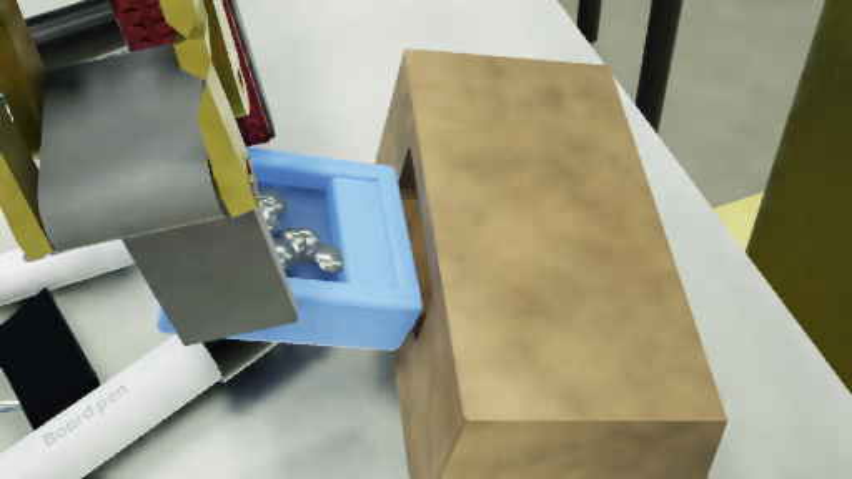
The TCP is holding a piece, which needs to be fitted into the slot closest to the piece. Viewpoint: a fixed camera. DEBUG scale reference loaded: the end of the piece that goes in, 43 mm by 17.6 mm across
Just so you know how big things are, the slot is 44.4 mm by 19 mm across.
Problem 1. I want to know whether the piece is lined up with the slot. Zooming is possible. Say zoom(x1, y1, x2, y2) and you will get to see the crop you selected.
zoom(160, 89, 550, 479)
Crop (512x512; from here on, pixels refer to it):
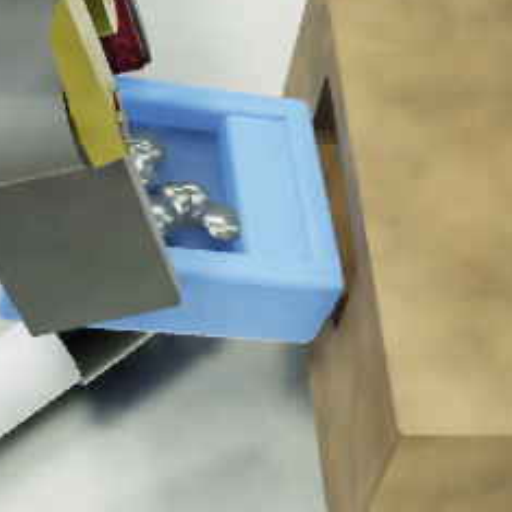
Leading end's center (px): [312, 219]
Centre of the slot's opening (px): [330, 199]
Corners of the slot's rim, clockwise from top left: [327, 69], [358, 269], [334, 336], [307, 140]
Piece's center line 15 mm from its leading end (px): [230, 211]
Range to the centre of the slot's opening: 25.6 cm
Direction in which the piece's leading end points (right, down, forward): [0.93, 0.10, 0.36]
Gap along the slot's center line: 2.7 mm
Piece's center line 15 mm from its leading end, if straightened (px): [227, 216]
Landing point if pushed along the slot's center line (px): [327, 220]

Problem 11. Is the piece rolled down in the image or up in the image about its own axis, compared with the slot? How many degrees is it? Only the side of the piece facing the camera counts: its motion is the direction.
1° up

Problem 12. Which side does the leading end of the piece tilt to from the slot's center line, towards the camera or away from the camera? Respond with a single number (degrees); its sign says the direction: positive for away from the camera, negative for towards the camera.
8

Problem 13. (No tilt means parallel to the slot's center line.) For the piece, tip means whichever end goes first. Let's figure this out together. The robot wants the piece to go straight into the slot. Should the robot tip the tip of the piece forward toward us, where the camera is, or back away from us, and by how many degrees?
Forward toward us, 8 degrees.

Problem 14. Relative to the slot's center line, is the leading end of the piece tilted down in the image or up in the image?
Down

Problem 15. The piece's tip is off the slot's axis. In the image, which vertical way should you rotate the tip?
Up
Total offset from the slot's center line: 4.2 mm
